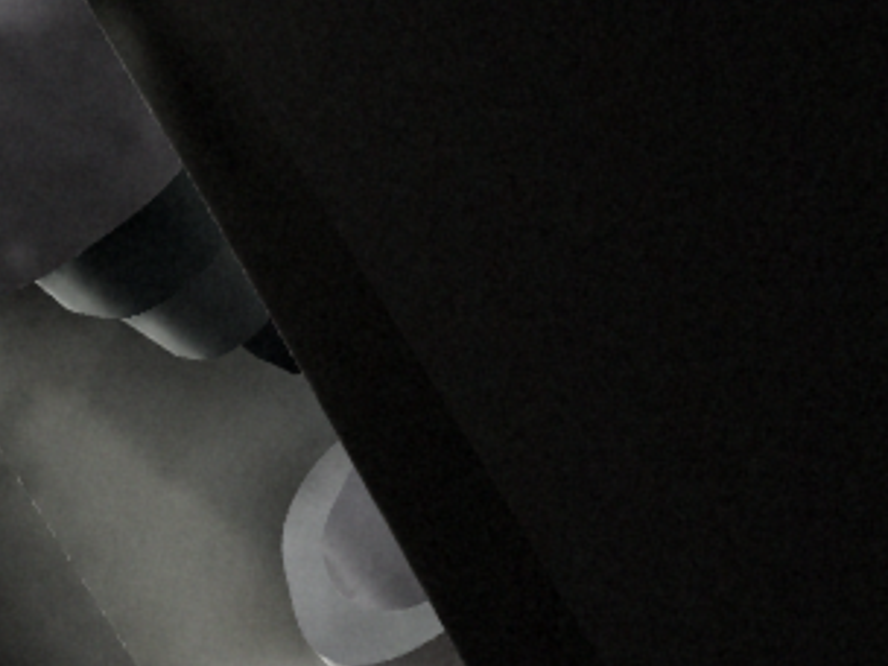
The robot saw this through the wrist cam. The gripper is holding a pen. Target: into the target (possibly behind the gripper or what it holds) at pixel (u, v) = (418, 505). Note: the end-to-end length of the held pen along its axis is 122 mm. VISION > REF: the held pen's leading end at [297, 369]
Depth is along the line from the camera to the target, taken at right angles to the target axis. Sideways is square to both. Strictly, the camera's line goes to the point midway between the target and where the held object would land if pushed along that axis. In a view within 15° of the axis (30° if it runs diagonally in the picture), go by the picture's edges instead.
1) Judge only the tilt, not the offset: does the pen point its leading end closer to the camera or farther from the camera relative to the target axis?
farther

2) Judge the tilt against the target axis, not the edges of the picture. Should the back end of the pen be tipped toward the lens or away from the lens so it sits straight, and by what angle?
Away from the lens, 15°

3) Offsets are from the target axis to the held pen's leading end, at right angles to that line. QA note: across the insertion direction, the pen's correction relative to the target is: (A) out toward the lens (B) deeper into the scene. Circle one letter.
A

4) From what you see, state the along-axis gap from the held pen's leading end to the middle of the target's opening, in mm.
8.8

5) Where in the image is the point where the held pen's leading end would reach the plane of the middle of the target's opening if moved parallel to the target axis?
[390, 481]

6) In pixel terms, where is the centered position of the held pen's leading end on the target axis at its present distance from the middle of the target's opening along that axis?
[323, 390]
